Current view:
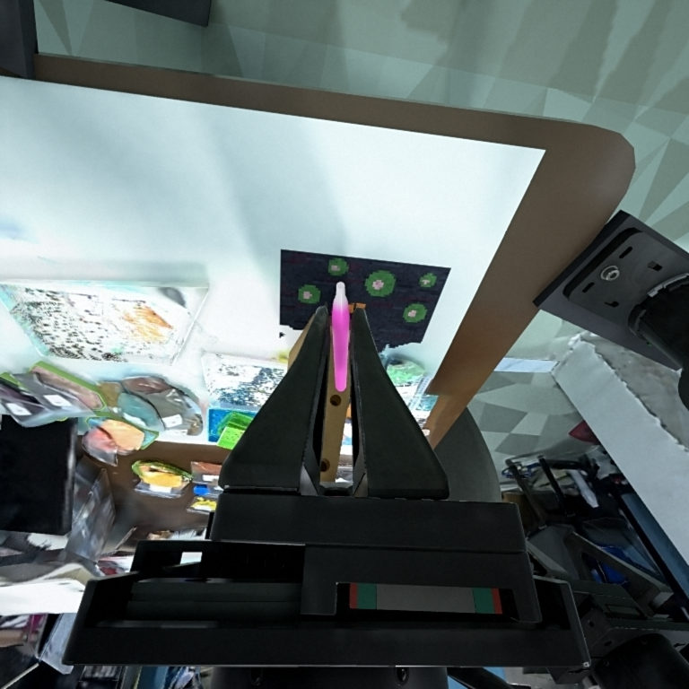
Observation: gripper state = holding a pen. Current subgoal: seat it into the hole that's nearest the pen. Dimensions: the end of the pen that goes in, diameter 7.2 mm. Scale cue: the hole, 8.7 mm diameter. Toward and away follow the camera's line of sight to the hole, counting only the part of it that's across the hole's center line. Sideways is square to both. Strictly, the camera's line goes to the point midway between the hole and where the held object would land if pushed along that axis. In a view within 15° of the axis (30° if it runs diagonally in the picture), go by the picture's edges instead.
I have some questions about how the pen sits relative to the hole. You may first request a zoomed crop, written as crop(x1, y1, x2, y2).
crop(290, 330, 390, 430)
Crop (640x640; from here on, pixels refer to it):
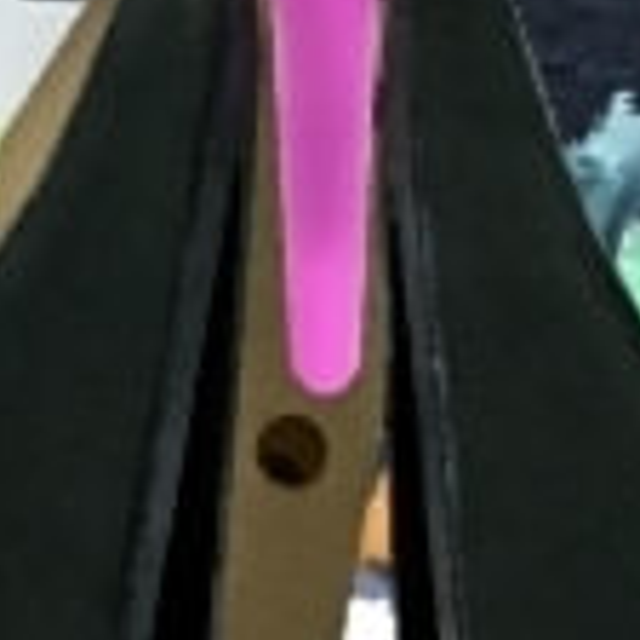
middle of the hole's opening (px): (291, 450)
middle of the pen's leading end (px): (325, 366)
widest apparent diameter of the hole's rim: 76 px
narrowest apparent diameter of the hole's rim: 72 px
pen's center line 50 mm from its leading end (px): (325, 194)
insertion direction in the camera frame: [-0.18, 0.43, 0.89]
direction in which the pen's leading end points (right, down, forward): [-0.01, 0.41, 0.91]
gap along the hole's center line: 2.40 cm
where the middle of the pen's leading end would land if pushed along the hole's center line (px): (289, 430)
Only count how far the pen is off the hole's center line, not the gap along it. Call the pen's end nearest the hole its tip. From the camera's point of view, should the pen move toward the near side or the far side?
Toward the near side.
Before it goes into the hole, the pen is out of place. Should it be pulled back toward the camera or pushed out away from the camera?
Pulled back
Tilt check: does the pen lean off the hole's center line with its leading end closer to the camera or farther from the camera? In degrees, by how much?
farther, 6°
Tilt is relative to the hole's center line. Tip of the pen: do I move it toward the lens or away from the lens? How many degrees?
Toward the lens, 6°
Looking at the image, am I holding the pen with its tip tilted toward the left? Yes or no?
No
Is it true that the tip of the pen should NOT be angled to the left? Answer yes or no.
no
